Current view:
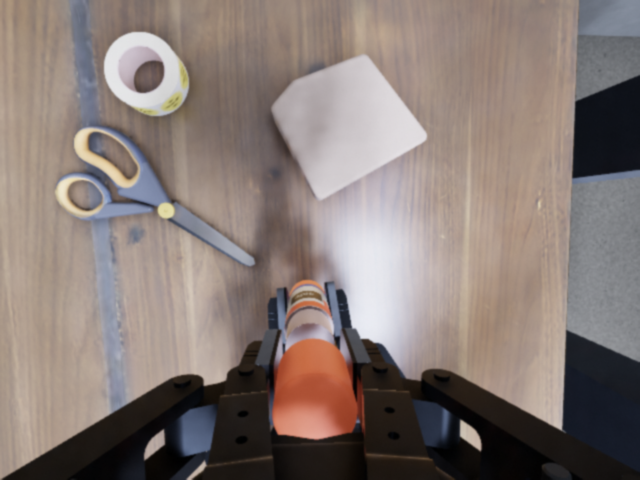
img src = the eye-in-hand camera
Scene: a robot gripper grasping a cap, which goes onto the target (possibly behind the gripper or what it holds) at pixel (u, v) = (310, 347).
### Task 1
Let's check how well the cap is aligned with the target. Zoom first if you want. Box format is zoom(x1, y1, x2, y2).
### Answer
zoom(250, 310, 410, 470)
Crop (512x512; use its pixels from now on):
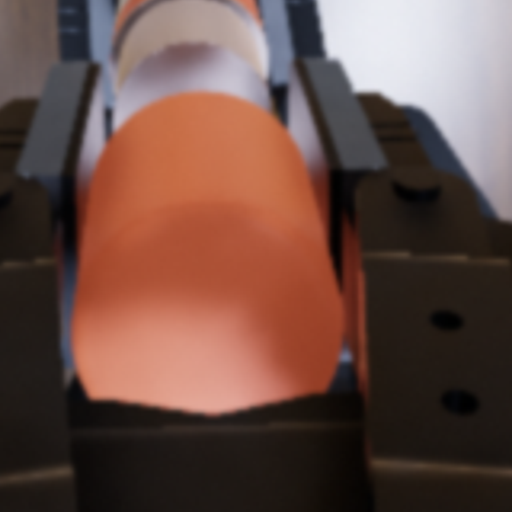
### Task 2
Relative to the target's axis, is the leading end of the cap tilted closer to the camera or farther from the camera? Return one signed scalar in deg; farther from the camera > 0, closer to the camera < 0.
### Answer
0
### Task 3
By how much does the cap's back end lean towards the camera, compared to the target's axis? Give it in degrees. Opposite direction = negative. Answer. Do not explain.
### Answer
0
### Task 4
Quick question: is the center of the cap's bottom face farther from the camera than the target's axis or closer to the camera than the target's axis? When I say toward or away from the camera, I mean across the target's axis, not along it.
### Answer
closer
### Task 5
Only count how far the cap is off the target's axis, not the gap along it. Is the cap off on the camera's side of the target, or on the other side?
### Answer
the camera's side
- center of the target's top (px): [192, 120]
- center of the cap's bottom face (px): [200, 197]
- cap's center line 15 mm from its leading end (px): [204, 262]
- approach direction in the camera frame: [-0.05, -0.08, 1.00]
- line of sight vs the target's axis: 22 degrees
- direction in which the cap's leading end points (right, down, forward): [-0.05, -0.08, 1.00]
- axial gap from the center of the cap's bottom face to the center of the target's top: 28.5 mm
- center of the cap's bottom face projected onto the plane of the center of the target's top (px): [194, 108]
